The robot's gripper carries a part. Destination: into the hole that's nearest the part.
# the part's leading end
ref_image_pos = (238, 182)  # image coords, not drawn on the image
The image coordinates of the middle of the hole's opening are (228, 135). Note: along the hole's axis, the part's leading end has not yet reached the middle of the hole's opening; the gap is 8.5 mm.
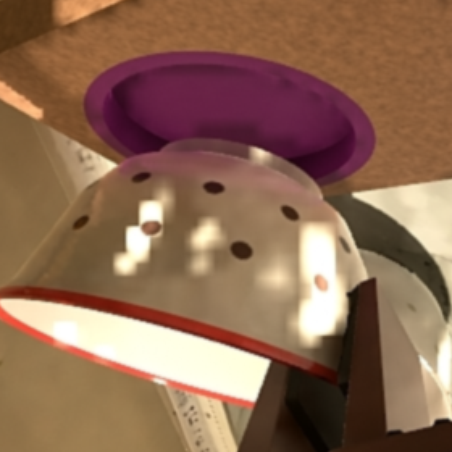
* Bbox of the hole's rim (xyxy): [102, 64, 355, 186]
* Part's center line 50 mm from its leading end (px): (194, 335)
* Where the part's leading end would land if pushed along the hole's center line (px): (242, 158)
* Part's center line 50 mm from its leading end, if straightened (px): (216, 340)
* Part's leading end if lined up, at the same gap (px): (224, 161)

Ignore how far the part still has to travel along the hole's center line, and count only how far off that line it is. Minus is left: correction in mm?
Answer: -5.4 mm

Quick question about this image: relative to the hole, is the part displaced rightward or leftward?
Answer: It's displaced rightward.

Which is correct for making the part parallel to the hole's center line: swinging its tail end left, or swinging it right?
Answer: Right

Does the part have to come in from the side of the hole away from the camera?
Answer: Yes
